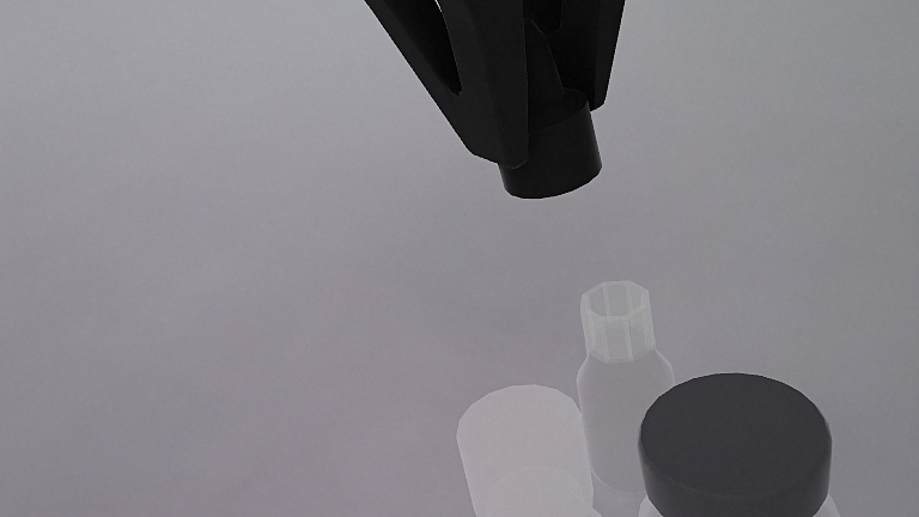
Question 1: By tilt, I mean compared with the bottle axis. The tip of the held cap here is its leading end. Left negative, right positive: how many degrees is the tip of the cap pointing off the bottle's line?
5°

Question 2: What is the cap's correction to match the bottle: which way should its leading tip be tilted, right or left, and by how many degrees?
Left, 5 degrees

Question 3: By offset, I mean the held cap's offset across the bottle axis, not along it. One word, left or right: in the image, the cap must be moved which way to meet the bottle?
right

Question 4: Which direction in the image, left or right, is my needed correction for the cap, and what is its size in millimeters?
Right, 8.1 mm

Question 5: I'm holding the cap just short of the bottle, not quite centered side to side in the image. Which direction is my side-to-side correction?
Rightward.

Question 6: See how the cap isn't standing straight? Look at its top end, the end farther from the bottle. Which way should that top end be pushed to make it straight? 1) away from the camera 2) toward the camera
2

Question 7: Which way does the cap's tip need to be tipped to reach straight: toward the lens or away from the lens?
Away from the lens, by 2°.
